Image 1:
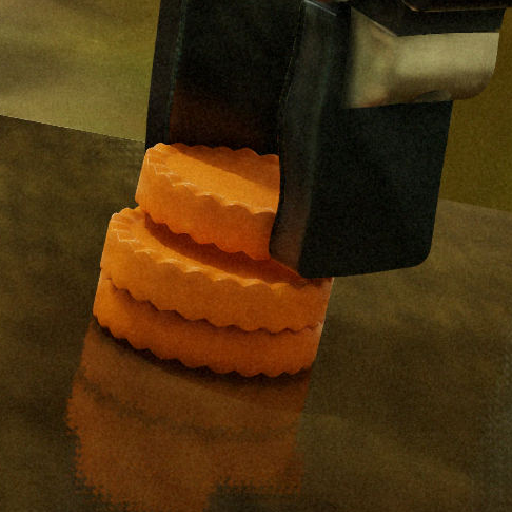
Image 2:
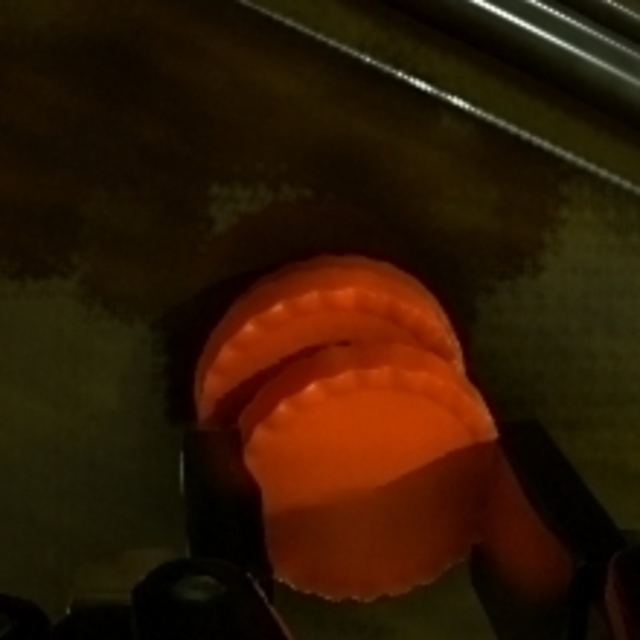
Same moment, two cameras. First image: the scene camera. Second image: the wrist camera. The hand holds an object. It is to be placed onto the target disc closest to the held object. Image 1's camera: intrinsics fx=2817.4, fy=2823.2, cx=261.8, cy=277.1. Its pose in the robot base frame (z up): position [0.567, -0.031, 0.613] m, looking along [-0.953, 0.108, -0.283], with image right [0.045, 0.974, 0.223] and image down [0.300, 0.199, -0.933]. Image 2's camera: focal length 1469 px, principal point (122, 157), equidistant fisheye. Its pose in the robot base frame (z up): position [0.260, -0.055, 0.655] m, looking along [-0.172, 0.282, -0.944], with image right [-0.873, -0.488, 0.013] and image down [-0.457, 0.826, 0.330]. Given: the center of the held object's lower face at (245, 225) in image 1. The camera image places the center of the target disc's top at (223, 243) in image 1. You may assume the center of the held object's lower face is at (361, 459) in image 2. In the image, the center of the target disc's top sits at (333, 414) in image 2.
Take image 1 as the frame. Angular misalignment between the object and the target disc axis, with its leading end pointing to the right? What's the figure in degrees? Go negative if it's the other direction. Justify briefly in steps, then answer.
Leading end at (245, 225)
10 mm back along its center line: (262, 157)
If it were straight, that would be at (261, 157)
The difference has a component of 1.4 px to the right
At about 7.23 px/mm, that's 1.4 / 7.23 = 0.2 mm
Its back end leans asin(0.2 / 10) = 1° that way, so its leading end points to the left
So: -1
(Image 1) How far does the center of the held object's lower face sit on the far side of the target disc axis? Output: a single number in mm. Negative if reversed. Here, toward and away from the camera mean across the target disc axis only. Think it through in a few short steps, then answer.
Image 1: leading end at (245, 225), target disc at (223, 243)
Image 2: leading end at (361, 459), target disc at (333, 414)
Let g be the gap along the axis, d the offset away from image 1's camera, and s the offset to the right in image 1
s ≈ 2.4 mm
In image 1 it looks 3.1 mm out along the axis: 0.96 g + 0.27 d = 3.1
In image 2 it looks 1.6 mm across the axis (right is positive): 0.61 d - 0.79 s = 1.6
Solving: g = 1.6 mm, d = 5.7 mm
So: 5.7
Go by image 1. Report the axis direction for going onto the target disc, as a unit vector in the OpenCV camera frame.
[-0.22, 0.93, 0.28]
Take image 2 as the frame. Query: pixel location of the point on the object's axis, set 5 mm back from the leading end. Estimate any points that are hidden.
(367, 482)
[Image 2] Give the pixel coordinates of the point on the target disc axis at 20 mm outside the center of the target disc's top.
(360, 507)
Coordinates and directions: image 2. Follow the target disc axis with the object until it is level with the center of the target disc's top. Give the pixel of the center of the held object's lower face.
(359, 452)
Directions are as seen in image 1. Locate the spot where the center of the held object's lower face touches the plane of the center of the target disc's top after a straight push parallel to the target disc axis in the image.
(243, 235)
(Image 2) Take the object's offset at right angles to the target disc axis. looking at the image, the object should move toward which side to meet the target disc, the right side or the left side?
the left side
